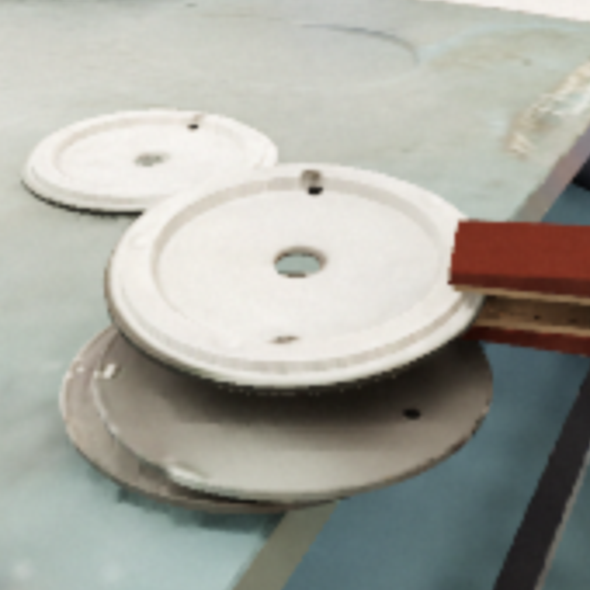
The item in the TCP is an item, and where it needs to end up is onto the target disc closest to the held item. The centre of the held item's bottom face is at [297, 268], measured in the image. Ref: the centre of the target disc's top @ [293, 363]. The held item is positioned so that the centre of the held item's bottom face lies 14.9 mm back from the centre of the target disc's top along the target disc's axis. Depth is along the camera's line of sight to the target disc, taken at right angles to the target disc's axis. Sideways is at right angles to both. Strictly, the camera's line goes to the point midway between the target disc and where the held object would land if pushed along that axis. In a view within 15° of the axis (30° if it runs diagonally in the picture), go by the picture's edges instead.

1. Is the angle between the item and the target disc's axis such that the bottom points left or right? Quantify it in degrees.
2 degrees right
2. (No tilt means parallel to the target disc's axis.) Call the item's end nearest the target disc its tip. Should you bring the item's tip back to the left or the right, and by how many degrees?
The left, 2°
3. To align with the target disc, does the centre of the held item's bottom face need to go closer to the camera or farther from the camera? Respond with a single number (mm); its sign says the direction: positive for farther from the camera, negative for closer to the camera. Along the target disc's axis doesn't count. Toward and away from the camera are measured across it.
-18.9
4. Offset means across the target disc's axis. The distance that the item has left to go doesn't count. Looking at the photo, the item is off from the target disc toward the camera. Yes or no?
No
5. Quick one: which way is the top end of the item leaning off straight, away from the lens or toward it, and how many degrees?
Toward the lens, 7°
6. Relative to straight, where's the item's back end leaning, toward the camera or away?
It's leaning toward the camera.
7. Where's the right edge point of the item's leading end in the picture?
[489, 264]
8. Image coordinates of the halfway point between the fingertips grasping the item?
[454, 276]
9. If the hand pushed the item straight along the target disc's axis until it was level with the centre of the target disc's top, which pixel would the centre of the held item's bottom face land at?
[296, 323]
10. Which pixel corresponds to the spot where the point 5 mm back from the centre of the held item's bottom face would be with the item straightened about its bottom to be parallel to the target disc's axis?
[297, 249]
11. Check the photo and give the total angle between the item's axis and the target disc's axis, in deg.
7
